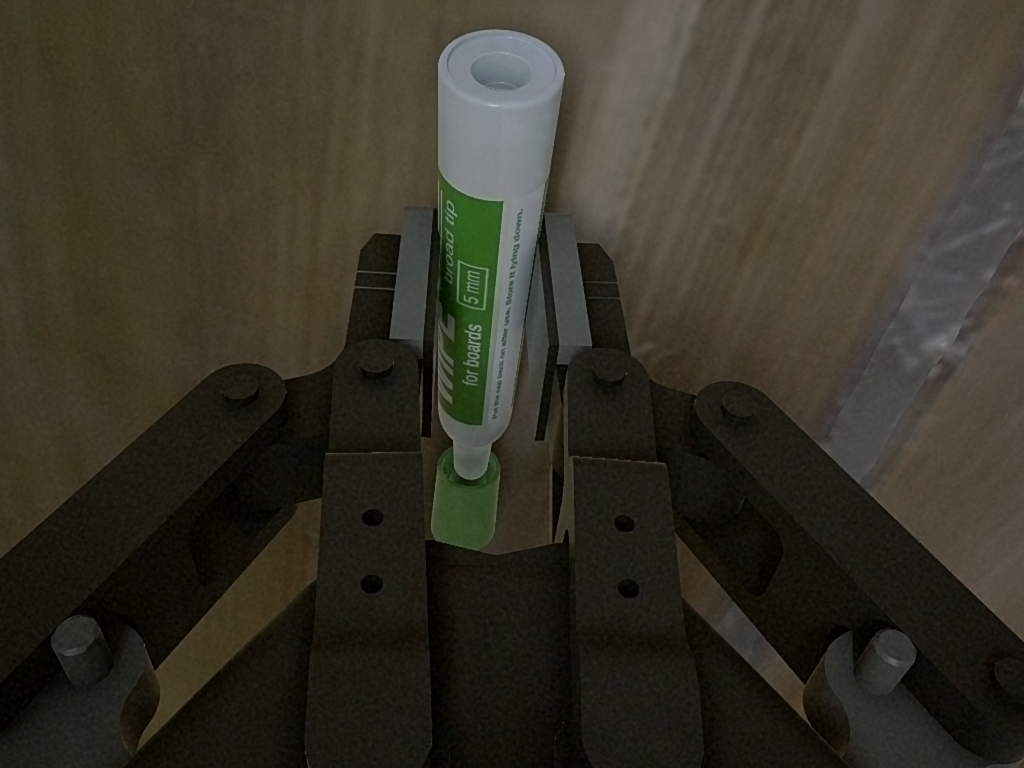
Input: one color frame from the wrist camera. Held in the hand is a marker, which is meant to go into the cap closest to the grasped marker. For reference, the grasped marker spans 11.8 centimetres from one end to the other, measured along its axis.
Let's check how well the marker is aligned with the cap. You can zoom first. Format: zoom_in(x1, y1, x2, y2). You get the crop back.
zoom_in(380, 370, 560, 550)
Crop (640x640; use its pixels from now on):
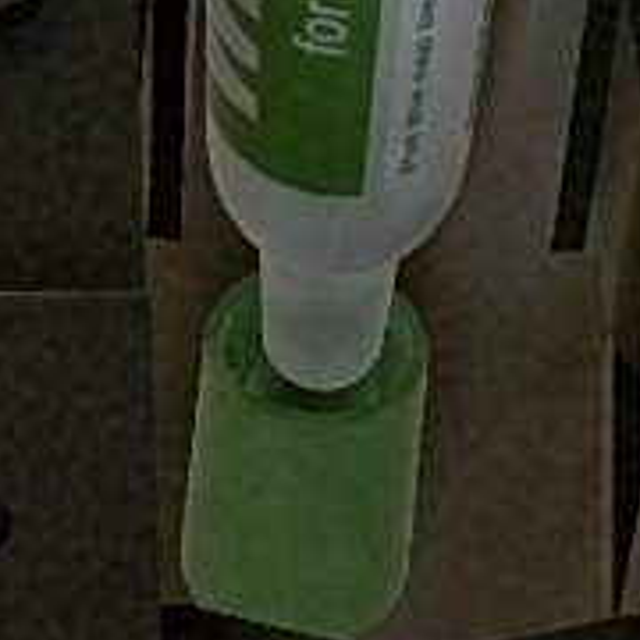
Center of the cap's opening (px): (317, 341)
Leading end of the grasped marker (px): (305, 393)
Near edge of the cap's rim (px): (309, 413)
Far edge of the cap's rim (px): (323, 271)
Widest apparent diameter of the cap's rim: 192 px
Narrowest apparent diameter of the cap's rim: 141 px
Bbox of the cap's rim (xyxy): [221, 271, 412, 413]
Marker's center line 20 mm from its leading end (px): (316, 234)
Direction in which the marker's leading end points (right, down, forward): [-0.08, 0.59, 0.80]
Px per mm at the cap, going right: 14.3
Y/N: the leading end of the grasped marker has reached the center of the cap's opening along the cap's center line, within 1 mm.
Yes
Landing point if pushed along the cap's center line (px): (304, 398)
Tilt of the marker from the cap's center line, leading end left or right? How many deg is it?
0.7 degrees right
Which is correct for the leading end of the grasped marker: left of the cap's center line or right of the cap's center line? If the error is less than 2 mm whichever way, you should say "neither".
neither
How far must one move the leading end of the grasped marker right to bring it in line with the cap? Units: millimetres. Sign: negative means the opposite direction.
+0.5
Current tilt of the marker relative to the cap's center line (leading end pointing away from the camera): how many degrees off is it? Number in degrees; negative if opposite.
+11.7
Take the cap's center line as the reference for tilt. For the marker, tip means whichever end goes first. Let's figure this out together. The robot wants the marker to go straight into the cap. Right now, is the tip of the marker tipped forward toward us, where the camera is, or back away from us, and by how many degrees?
Back away from us, 11.7 degrees.
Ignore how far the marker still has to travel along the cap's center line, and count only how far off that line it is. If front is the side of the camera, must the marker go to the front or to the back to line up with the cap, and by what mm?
To the back, 5.5 mm.
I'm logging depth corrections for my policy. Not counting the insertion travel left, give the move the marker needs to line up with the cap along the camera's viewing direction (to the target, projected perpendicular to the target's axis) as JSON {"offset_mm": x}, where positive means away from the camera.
{"offset_mm": 5.5}
